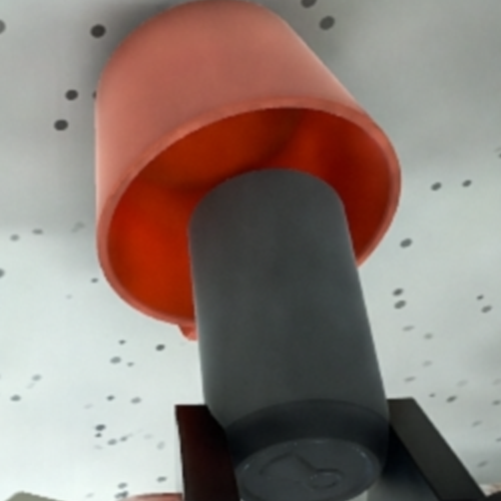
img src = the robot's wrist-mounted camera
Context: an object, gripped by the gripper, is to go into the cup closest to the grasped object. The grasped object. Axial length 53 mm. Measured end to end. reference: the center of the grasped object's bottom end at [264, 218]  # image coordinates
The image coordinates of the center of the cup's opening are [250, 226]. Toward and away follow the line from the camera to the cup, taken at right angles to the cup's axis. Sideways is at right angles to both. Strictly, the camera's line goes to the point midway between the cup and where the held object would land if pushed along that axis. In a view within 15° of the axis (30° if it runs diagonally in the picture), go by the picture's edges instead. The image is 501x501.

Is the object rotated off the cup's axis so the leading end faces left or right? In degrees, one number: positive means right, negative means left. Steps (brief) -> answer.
Leading end at [264, 218]
50 mm back along its center line: [302, 458]
If it were straight, that would be at [353, 447]
The difference has a component of 51.6 px left
At about 6.73 px/mm, that's 51.6 / 6.73 = 7.7 mm
Its tail end leans asin(7.7 / 50) = 9° that way, so its leading end points right
Answer: 9

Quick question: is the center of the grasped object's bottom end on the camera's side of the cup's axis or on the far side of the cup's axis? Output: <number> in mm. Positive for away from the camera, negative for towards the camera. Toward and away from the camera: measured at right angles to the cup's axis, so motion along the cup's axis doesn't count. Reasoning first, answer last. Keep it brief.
Leading end at [264, 218], cup at [250, 226]
Gap along the axis ≈ 3.3 mm
Pushed straight in, it lands at [259, 206]
Its miss has a component of 16.0 px towards the camera
Scale that way ≈ 3.73 px/mm
Offset = 16.0 / 3.73 = 4.3 mm
Answer: -4.3

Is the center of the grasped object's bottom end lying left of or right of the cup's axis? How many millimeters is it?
2.8 mm right
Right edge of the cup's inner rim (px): [391, 171]
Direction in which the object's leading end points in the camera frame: [-0.02, -0.80, 0.59]
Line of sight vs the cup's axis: 48°
